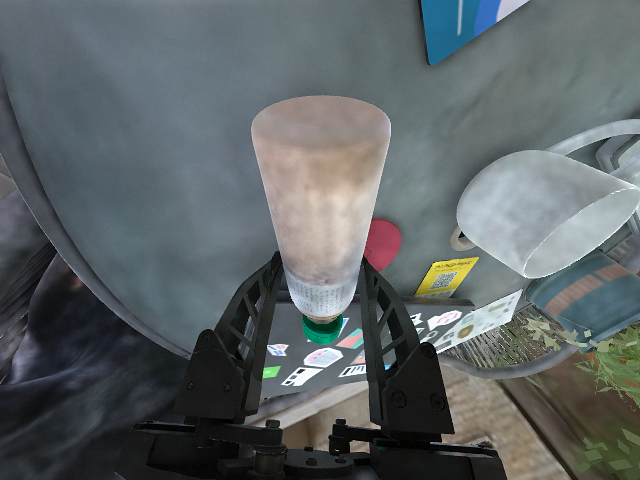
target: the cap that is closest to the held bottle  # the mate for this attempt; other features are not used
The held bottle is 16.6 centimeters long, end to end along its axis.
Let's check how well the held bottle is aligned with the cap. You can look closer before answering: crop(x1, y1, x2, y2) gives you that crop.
crop(180, 180, 390, 390)
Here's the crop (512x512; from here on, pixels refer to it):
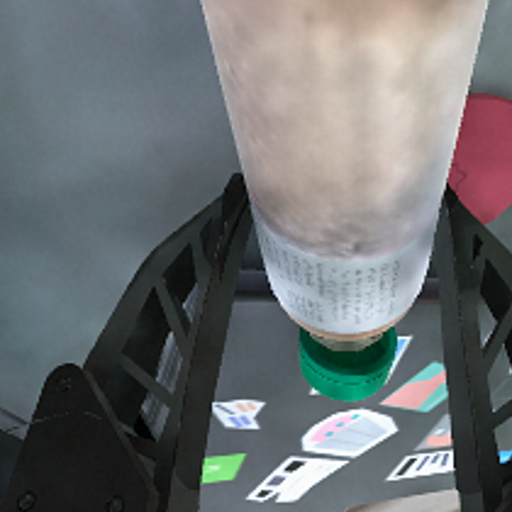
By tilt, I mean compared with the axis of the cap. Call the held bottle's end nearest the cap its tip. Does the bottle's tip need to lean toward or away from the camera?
It needs to lean toward the camera.
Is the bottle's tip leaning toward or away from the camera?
It's leaning away from the camera.
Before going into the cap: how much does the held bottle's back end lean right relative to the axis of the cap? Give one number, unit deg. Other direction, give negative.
-3.7
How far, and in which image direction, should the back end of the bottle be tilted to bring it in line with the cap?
3.7° to the right
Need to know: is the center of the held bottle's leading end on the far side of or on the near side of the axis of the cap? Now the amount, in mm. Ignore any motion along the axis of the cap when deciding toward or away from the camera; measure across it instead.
Near side, 4.9 mm
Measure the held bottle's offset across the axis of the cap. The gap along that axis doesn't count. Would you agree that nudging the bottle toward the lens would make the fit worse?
Yes
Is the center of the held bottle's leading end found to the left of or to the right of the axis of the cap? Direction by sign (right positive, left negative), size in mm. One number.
-2.6
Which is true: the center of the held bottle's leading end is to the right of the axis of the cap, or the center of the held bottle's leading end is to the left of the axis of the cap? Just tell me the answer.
Left
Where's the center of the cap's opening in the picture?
(348, 333)
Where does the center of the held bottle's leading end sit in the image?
(346, 306)
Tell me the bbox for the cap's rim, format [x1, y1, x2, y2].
[307, 301, 390, 368]
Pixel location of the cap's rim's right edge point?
(390, 340)
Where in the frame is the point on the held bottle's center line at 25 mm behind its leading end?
(346, 276)
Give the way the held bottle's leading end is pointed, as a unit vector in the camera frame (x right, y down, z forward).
[0.01, 0.65, 0.76]
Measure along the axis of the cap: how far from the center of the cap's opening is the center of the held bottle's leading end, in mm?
19.6 mm
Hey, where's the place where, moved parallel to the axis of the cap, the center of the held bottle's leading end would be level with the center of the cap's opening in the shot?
(341, 341)
